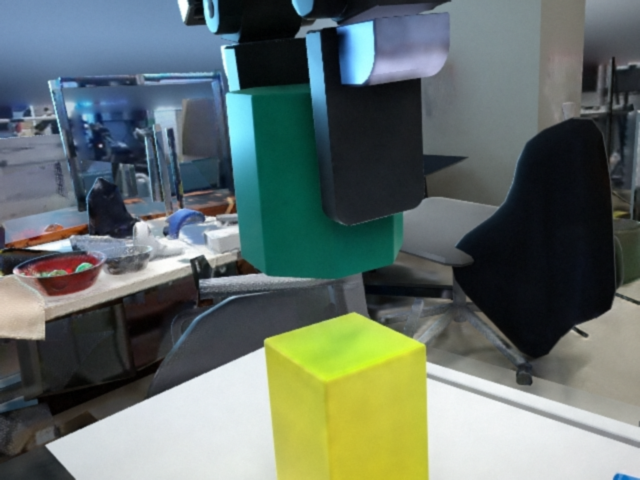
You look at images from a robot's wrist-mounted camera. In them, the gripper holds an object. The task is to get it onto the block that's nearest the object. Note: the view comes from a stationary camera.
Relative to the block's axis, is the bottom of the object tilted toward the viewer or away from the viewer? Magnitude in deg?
4 deg away
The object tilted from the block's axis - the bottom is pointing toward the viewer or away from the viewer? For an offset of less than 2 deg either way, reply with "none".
away
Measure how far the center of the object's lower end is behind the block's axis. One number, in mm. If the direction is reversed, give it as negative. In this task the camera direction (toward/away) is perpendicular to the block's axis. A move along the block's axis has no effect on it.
6
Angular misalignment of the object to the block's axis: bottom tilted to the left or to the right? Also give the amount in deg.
1 deg left
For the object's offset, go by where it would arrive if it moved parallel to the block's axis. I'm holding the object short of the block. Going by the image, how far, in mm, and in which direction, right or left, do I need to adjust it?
3 mm, right
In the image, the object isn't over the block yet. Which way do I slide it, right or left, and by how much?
Right, 3 mm
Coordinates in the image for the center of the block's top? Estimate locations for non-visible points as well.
(342, 341)
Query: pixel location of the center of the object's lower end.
(324, 251)
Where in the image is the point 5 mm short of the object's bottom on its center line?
(323, 231)
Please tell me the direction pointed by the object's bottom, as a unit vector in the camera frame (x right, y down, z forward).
[0.05, 0.95, 0.30]
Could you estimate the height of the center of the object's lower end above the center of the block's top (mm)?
22
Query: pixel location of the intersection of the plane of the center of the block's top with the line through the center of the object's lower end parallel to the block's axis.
(329, 332)
